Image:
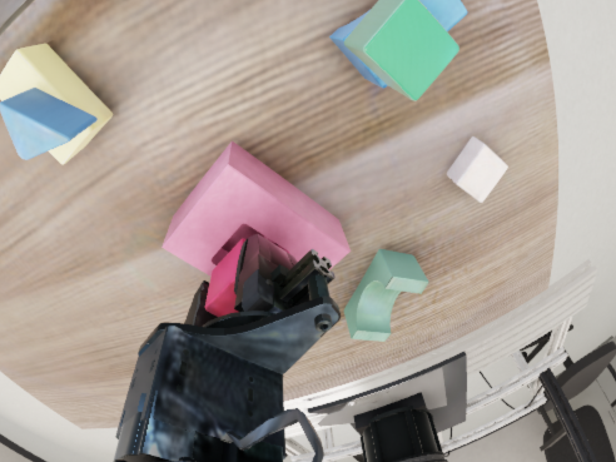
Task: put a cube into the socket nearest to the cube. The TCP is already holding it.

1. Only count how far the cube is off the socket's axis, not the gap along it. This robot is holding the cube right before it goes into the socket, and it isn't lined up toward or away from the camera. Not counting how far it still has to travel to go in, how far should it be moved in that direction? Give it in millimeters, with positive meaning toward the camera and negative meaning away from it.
+3 mm
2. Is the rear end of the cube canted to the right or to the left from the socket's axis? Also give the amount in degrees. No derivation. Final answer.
1° left
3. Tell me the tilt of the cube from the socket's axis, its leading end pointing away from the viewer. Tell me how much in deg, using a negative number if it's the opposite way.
+1
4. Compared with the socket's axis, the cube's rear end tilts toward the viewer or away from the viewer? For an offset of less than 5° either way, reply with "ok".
ok
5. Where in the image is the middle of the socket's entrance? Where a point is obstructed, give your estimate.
(250, 257)
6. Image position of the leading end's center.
(248, 269)
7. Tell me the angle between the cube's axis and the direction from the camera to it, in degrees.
40
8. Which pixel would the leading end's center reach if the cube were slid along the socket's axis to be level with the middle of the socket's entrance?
(249, 262)
